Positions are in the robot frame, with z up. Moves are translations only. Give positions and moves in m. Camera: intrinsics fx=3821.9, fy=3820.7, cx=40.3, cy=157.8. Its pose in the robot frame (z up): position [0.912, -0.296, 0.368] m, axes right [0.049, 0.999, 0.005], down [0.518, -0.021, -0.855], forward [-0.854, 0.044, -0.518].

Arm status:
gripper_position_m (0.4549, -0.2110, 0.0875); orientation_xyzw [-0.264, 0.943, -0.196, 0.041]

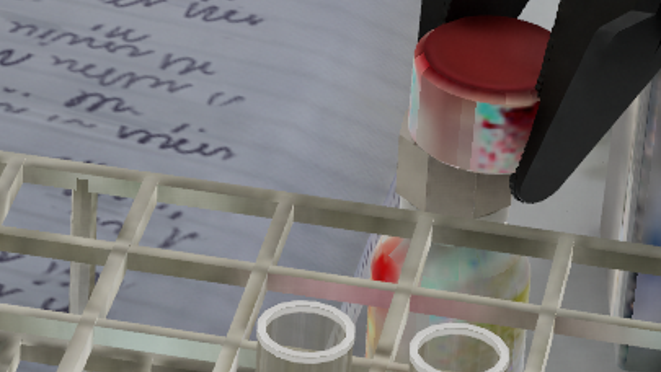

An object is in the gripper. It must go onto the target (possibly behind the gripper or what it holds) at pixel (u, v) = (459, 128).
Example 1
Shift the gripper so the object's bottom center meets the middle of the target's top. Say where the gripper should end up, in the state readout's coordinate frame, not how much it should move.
(0.4453, -0.2134, 0.0824)
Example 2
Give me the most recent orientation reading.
[-0.264, 0.943, -0.196, 0.041]
